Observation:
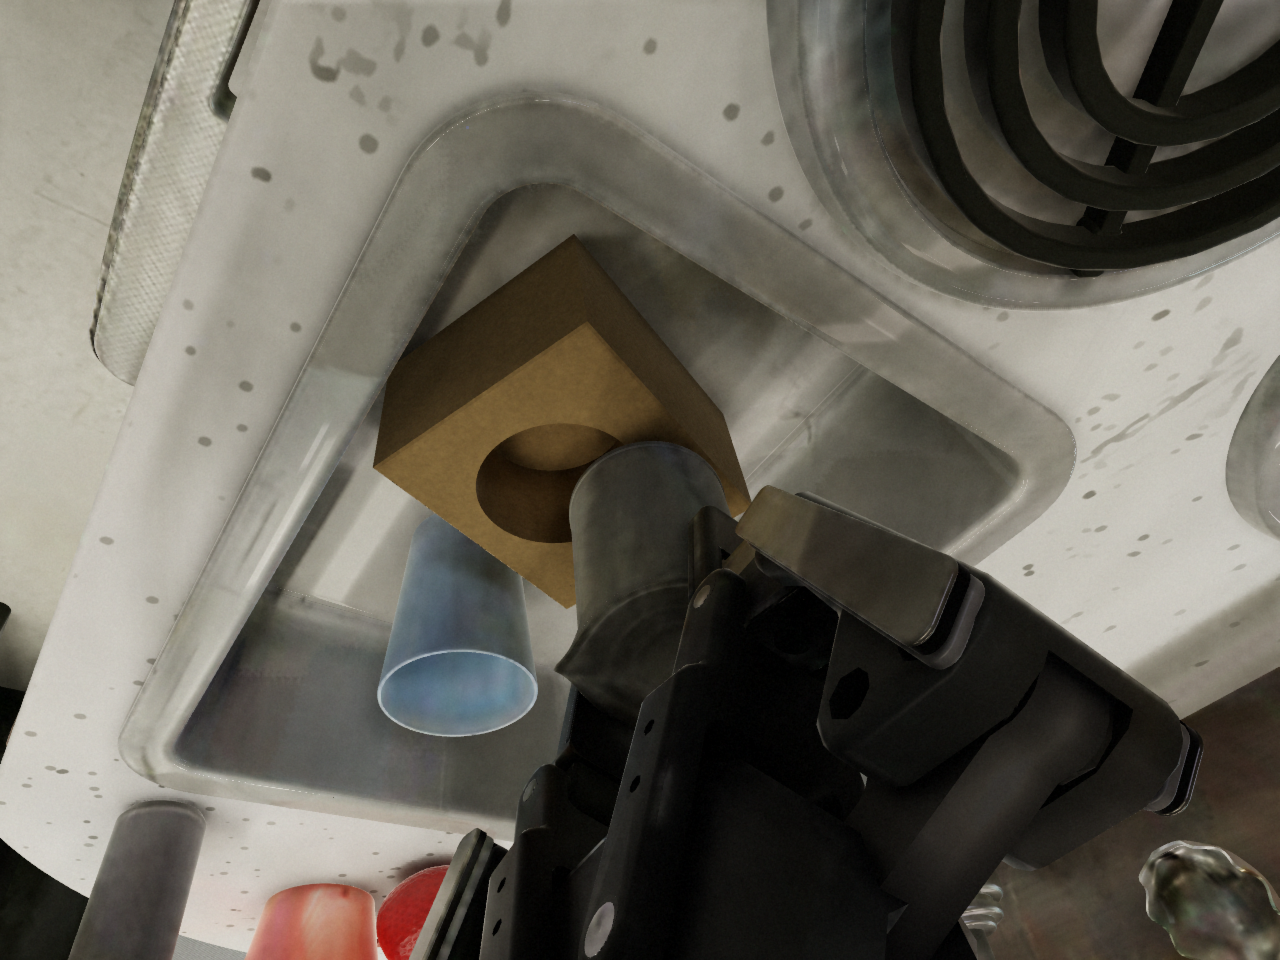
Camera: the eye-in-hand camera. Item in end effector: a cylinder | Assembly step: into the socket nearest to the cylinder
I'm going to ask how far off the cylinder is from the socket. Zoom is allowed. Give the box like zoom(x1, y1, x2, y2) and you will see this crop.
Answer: zoom(320, 390, 850, 920)
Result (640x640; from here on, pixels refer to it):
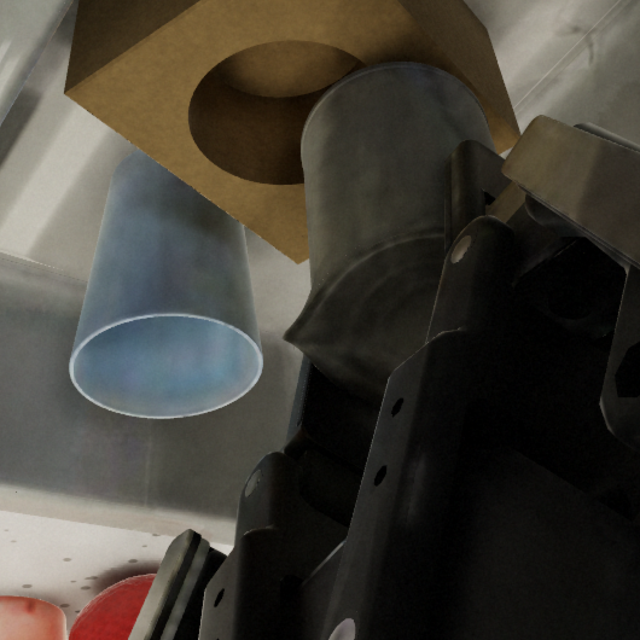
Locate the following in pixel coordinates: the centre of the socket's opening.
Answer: (289, 117)
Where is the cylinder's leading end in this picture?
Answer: (395, 145)
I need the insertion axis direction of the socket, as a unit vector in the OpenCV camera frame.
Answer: [-0.13, -0.68, 0.72]
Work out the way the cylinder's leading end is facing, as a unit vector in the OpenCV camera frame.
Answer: [-0.10, -0.49, 0.86]
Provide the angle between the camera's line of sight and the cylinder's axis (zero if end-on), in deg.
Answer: 32.4°
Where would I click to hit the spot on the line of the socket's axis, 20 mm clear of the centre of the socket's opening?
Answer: (294, 181)
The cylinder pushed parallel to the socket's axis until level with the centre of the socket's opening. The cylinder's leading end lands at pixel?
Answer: (390, 118)
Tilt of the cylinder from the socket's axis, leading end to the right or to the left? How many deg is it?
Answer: right, 0.6°
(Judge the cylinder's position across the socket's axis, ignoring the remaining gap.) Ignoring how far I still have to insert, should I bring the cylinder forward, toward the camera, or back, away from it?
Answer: I should bring it forward.
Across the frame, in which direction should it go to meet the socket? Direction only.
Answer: left
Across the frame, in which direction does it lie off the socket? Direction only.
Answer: right
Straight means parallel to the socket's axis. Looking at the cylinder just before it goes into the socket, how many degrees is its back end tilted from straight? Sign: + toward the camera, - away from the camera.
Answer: +13.7°
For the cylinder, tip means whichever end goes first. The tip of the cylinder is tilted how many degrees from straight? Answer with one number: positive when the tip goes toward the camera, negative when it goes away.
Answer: -13.7°
